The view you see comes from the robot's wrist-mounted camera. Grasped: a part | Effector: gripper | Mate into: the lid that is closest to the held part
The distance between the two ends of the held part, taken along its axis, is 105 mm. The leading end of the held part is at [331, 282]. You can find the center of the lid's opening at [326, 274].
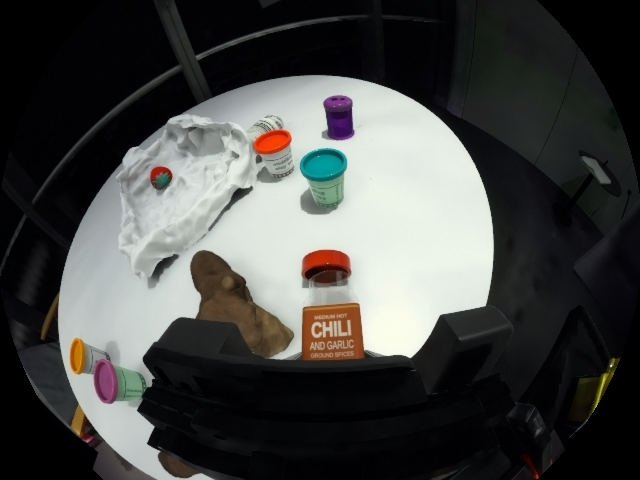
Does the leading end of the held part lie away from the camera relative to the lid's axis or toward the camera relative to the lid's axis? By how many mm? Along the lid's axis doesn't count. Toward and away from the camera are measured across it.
Can't tell exactly from this view: probably between 6.0 mm toward and 4.0 mm away. I'd look again from closer, or from another side.

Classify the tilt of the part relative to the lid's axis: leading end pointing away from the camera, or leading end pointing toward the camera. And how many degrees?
away, 9°

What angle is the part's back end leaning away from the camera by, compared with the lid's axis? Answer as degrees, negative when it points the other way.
-9
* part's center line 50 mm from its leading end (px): [333, 338]
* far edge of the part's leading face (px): [331, 292]
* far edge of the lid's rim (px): [326, 282]
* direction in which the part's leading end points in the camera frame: [-0.01, -0.76, 0.65]
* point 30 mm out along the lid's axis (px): [327, 307]
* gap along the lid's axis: 6.9 mm
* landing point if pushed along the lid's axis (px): [330, 274]
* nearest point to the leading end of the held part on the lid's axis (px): [326, 282]
